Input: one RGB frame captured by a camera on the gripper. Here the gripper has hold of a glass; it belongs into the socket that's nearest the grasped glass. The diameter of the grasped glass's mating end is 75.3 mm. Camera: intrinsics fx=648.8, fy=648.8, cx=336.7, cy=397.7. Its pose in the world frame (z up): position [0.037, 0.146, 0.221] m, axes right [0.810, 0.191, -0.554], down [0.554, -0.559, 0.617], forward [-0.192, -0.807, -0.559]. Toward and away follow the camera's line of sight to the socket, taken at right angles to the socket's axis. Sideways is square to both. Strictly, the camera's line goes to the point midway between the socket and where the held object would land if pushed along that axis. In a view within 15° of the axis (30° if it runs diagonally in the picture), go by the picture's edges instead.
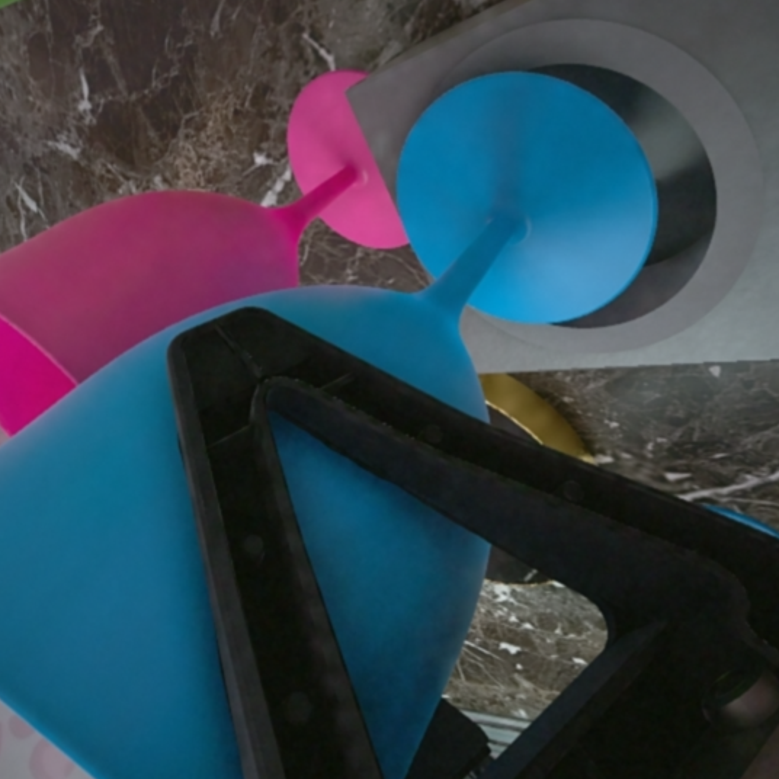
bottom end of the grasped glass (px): (515, 211)
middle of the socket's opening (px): (559, 212)
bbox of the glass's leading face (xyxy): [398, 71, 657, 320]
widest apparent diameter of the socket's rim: 284 px
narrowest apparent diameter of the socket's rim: 260 px
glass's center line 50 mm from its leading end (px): (437, 306)
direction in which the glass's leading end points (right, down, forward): [0.53, -0.63, 0.57]
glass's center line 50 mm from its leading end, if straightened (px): (432, 305)
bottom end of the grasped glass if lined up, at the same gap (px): (553, 220)
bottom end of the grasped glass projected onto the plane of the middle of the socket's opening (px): (522, 203)

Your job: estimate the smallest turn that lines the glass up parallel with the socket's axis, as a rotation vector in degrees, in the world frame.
[0, -2, 0]

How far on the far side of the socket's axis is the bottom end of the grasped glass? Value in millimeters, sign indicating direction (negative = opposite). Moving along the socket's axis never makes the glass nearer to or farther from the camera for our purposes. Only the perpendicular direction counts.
5.1

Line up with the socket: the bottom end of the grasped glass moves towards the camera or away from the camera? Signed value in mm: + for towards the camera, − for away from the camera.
5.1

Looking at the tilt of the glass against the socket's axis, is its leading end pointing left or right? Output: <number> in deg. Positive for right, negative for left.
-1

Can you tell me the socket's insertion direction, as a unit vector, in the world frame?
[0.00, 0.00, -1.00]

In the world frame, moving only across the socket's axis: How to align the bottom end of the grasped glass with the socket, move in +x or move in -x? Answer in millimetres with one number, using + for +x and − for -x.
10.7

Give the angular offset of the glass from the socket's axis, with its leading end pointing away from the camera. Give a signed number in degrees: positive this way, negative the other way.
1

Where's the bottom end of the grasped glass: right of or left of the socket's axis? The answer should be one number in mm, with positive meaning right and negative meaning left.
-10.0

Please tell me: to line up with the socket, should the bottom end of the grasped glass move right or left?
right
